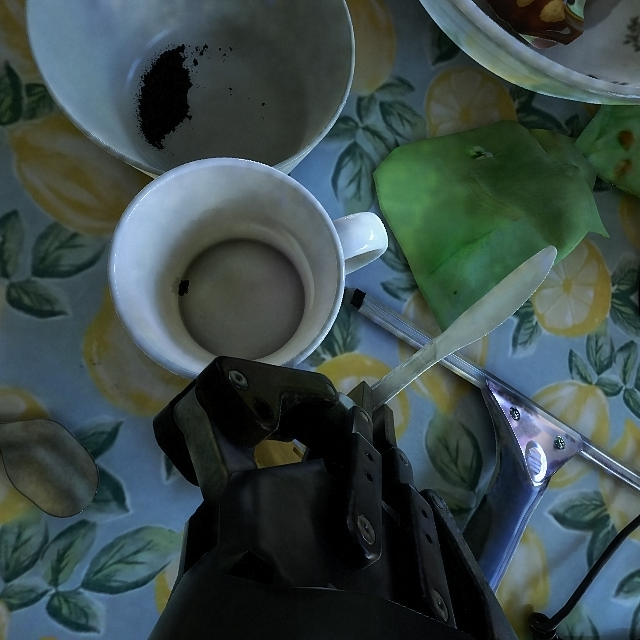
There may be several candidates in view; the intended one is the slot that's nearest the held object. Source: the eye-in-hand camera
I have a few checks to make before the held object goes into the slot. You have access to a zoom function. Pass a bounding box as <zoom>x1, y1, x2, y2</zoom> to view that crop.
<zoom>260, 400, 360, 500</zoom>
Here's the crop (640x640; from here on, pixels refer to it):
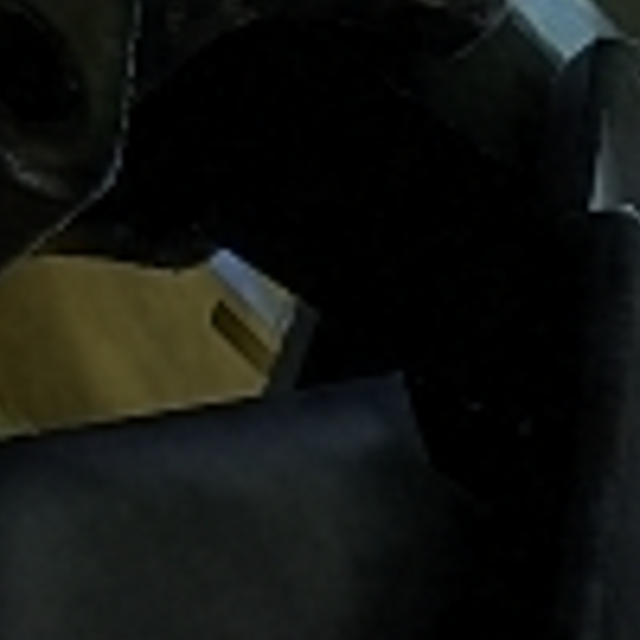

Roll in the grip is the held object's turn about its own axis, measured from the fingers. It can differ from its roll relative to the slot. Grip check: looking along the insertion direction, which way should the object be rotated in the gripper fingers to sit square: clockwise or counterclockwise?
Counterclockwise

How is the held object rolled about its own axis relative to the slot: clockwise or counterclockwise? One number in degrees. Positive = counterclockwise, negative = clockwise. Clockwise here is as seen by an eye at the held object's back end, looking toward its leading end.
-25

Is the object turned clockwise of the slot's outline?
Yes.

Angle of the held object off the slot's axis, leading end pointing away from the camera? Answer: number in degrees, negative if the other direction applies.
0

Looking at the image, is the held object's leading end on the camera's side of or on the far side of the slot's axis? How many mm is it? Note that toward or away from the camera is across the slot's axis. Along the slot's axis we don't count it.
far side, 1.8 mm

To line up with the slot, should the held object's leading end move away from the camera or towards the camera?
towards
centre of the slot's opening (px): [260, 357]
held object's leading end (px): [286, 334]
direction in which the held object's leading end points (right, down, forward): [-0.72, 0.64, 0.25]
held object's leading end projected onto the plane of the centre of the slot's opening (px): [267, 348]
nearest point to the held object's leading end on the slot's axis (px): [278, 342]
